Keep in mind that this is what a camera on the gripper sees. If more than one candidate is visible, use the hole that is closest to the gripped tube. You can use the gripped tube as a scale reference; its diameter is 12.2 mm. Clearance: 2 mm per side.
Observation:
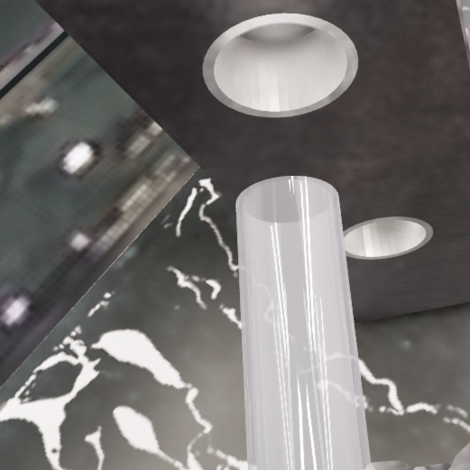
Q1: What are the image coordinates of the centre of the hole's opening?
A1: [280, 70]
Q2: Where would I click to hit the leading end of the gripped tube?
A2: [287, 202]
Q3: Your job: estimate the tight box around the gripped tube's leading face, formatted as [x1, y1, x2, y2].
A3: [235, 175, 338, 225]
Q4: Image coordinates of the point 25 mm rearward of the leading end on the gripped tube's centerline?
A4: [305, 418]
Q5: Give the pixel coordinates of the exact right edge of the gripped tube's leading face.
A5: [338, 198]
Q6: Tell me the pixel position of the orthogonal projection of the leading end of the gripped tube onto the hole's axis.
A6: [290, 179]
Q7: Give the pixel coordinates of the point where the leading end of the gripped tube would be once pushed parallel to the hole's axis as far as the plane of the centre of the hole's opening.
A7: [278, 97]
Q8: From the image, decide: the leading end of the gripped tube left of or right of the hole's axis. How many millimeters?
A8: left, 0.6 mm
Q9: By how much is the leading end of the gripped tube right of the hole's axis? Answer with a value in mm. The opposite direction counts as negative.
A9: -0.6
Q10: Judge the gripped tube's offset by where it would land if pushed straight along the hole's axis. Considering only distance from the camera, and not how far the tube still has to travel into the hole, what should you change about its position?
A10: Move it closer to the camera
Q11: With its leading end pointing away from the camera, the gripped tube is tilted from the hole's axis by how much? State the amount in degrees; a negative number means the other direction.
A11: 0
